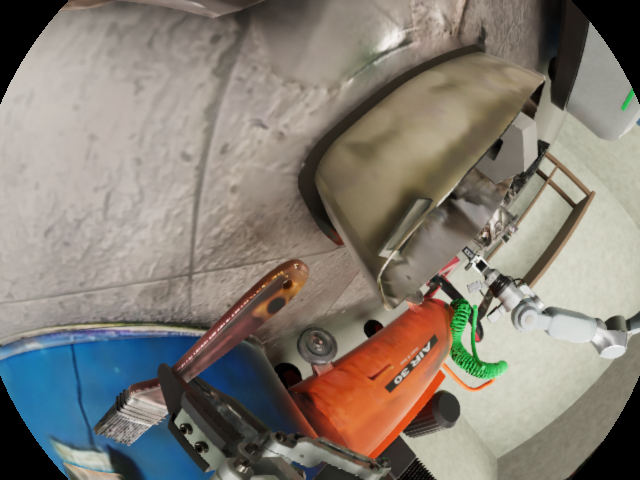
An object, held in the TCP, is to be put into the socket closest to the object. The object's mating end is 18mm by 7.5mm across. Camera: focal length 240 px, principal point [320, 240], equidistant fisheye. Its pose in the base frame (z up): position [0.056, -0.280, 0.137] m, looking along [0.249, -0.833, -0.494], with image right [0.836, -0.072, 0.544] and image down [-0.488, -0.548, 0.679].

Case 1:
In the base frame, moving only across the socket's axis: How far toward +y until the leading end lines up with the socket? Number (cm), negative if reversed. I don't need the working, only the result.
0.01

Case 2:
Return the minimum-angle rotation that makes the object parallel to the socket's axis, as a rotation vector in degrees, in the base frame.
[0, -8, -8]

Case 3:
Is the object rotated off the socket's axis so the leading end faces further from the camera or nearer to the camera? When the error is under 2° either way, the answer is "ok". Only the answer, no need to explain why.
Nearer

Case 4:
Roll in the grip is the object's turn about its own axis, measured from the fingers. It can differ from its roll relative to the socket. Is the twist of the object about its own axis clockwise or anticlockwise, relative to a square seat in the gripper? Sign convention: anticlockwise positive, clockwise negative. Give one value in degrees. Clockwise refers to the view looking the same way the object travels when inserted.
14.3

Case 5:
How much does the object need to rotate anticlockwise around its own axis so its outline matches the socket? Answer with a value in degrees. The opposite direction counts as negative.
-22.0

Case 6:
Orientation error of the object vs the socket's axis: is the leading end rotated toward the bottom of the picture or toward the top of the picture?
Up

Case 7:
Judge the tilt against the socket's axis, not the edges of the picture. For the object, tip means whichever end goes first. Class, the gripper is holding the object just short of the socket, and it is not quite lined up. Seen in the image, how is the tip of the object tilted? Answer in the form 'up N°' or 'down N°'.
up 11.0°

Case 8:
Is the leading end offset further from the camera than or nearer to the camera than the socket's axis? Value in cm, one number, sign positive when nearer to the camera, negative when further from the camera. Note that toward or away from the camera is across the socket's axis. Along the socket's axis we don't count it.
-0.02

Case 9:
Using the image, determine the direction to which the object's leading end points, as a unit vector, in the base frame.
[0.98, 0.14, -0.14]

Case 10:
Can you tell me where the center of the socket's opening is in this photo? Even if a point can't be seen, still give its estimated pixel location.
[493, 147]

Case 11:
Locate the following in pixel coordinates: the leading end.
[305, 264]

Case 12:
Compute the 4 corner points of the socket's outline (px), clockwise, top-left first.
[491, 132], [503, 141], [494, 161], [483, 153]

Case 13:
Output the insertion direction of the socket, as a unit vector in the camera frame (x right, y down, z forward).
[0.84, -0.49, 0.25]

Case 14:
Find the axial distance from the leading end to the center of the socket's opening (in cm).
19.00 cm

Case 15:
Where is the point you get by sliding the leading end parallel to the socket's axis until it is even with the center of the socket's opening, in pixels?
[493, 147]

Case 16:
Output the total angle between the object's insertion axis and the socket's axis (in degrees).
11.5°
